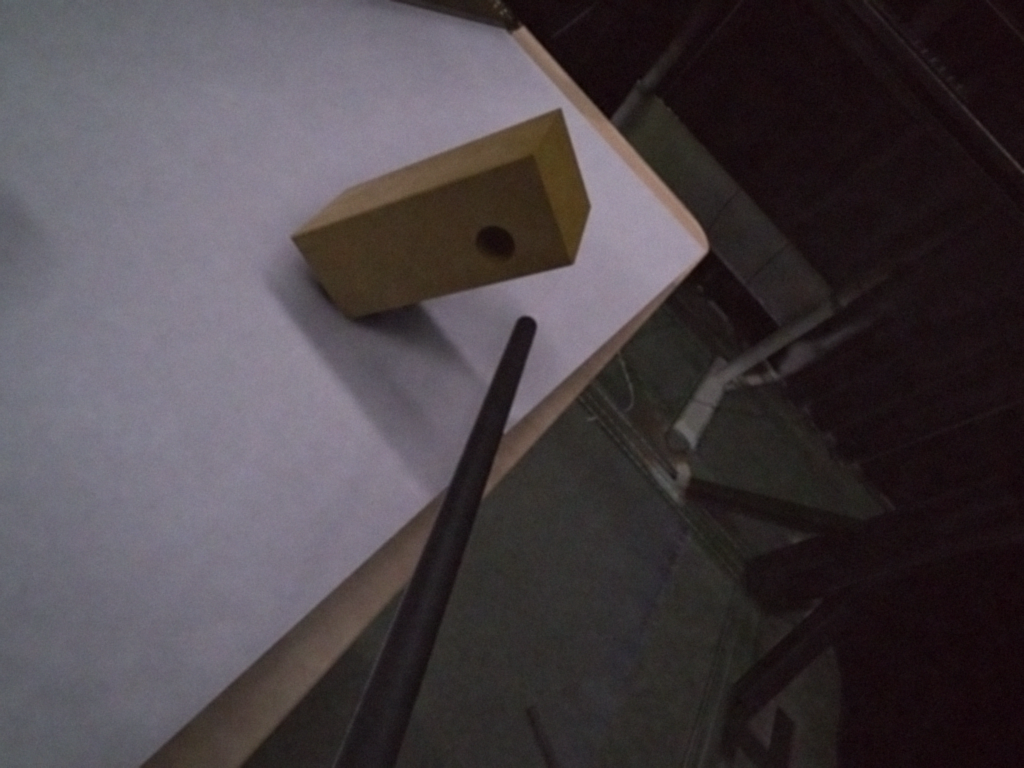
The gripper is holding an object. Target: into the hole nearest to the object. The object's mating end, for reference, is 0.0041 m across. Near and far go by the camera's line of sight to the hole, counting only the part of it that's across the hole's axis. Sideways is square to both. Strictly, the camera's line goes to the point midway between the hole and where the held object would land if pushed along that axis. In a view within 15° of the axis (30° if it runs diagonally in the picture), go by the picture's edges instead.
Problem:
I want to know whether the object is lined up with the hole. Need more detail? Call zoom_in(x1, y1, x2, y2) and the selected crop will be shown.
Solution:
zoom_in(390, 190, 640, 440)
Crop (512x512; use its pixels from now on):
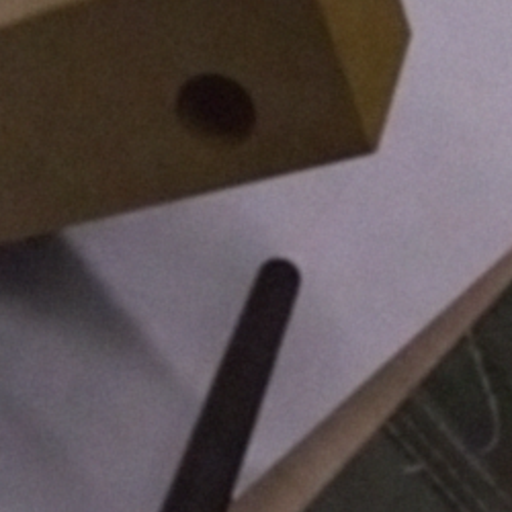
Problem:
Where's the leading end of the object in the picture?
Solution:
[281, 271]
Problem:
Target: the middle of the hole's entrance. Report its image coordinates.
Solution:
[215, 112]
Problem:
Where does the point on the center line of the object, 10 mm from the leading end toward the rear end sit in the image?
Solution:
[255, 342]
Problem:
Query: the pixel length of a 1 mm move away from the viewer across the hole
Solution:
11.1
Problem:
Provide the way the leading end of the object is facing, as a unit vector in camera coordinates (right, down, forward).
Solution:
[0.23, -0.65, 0.72]
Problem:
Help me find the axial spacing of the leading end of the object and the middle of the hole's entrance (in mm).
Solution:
1.6
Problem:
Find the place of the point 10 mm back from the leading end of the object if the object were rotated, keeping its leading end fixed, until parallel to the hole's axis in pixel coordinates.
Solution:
[254, 344]
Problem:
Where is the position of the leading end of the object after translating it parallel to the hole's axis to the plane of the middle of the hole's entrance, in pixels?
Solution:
[285, 260]
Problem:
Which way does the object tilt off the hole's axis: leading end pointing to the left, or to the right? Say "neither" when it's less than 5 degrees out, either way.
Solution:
neither
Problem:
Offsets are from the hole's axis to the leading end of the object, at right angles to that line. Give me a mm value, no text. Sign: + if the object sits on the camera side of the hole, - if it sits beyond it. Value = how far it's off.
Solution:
-10.3
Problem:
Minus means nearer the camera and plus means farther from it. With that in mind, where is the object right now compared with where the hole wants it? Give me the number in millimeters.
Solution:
+10.3 mm
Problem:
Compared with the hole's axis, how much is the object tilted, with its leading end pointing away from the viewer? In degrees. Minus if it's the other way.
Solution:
1.0
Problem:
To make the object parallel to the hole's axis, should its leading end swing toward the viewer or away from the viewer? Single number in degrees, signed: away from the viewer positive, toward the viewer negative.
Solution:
-1.0
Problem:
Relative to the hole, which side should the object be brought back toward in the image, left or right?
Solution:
Left
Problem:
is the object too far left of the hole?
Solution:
no
